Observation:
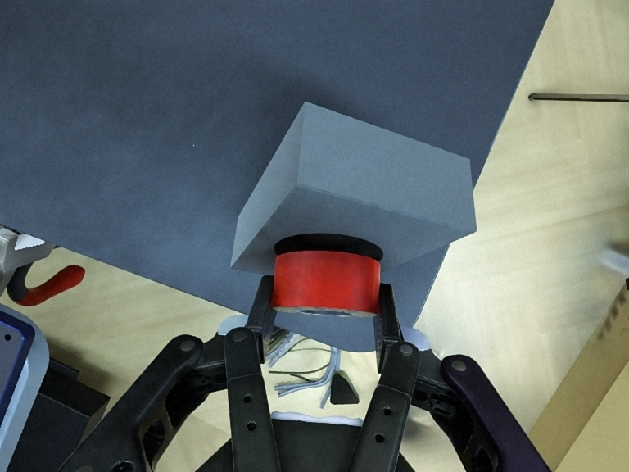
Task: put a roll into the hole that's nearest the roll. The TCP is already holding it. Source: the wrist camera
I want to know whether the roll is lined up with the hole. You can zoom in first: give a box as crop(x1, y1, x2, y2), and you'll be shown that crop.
crop(200, 180, 440, 420)
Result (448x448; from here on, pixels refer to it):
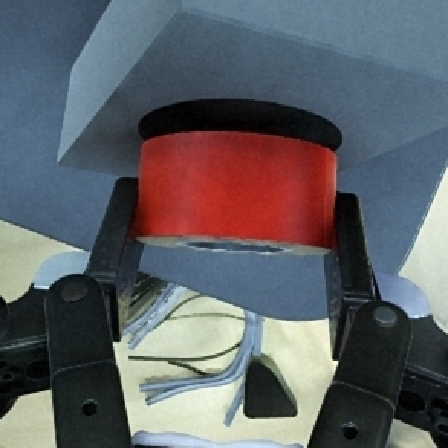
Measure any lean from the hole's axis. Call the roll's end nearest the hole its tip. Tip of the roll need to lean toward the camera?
No
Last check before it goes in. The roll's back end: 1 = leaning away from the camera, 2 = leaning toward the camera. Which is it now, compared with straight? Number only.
1
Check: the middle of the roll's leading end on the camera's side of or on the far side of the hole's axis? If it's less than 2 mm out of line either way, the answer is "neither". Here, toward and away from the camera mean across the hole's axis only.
Far side
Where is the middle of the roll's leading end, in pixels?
[238, 153]
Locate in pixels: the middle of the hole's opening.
[239, 137]
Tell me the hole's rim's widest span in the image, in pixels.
206 px
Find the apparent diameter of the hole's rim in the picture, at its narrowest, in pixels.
68 px
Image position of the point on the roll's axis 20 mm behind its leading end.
[234, 229]
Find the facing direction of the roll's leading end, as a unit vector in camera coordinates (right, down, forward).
[0.06, -0.96, 0.27]
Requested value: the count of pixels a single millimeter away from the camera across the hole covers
1.3
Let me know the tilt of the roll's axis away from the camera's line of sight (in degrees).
78°
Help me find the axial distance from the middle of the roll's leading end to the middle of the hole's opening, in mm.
3 mm
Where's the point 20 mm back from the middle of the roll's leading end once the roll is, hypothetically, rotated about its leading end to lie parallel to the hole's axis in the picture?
[234, 228]
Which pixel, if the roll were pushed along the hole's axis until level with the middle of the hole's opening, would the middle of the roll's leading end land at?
[239, 144]
